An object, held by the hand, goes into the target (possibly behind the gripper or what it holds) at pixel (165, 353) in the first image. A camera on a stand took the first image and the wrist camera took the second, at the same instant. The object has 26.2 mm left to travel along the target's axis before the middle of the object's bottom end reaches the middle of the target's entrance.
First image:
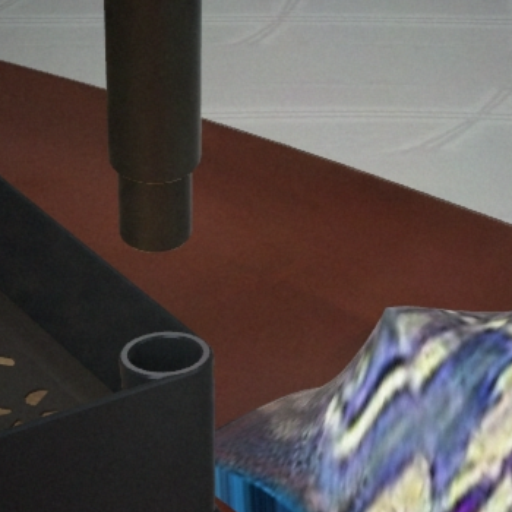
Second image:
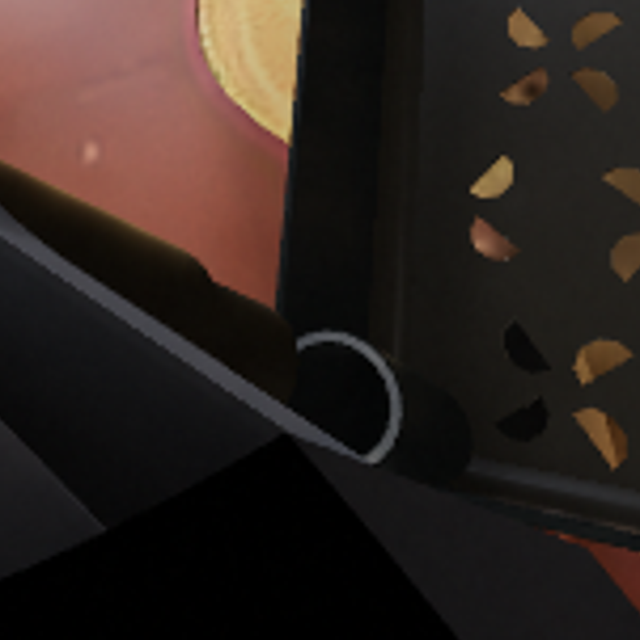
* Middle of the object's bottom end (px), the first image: (155, 232)
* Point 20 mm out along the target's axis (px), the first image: (159, 261)
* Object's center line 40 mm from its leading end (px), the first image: (153, 50)
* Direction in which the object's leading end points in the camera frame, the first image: [-0.04, 0.76, 0.65]
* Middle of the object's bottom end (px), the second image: (249, 363)
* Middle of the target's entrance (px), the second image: (333, 400)
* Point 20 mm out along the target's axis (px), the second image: (271, 376)
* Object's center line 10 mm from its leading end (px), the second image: (197, 340)
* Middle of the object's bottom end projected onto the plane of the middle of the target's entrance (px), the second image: (333, 396)
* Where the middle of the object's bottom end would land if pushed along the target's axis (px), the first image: (163, 354)

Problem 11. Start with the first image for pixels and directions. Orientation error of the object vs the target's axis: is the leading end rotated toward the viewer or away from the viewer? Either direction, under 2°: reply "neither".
Away

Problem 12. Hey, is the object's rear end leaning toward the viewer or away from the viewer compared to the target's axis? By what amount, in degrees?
Toward, 11°

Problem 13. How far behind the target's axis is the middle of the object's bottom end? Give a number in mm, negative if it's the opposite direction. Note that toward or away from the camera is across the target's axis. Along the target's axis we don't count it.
0

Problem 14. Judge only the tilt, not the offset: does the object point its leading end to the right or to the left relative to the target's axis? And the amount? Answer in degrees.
Left, 2°

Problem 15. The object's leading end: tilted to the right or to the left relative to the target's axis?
Left
